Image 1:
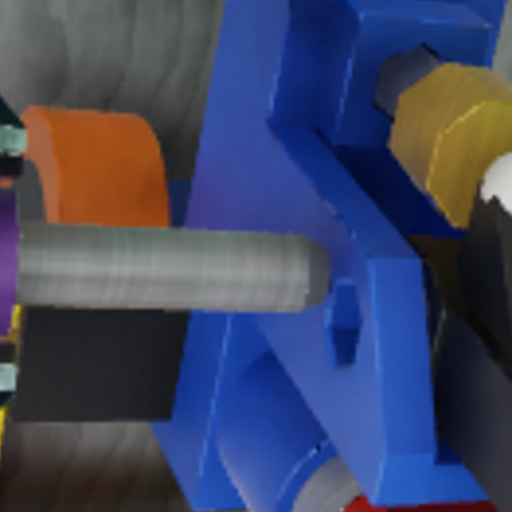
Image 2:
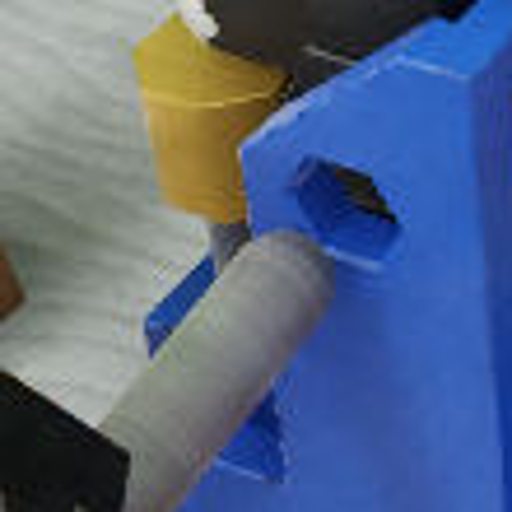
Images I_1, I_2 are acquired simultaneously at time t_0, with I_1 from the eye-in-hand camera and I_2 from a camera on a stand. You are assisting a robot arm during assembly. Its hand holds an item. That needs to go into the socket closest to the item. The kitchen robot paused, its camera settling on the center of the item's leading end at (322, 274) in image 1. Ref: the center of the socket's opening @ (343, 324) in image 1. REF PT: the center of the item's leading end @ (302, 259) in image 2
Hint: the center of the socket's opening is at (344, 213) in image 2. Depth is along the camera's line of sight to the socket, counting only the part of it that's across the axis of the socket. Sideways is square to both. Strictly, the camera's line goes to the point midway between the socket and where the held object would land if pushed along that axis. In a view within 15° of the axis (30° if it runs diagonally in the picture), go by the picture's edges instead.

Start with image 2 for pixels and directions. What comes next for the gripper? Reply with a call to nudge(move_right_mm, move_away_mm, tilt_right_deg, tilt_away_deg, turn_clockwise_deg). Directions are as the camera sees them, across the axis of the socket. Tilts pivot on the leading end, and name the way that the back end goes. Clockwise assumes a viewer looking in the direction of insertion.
nudge(-0.1, -5.7, -4, -2, 0)

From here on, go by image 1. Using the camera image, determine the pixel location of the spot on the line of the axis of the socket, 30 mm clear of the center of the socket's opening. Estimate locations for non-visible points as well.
(34, 316)

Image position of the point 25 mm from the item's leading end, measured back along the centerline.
(66, 265)

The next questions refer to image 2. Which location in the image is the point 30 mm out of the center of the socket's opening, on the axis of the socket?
(101, 473)

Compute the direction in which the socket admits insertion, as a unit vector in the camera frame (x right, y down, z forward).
[0.46, -0.55, 0.69]

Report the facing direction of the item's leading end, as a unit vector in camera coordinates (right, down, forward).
[0.43, -0.61, 0.66]

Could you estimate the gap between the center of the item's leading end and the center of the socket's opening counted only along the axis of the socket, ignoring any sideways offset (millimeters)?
1 mm

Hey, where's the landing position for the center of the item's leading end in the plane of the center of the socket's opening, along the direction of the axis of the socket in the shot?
(312, 248)

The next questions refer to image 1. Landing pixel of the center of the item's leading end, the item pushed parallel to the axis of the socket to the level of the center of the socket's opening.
(335, 274)

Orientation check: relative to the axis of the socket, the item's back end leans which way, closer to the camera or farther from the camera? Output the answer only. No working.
Farther
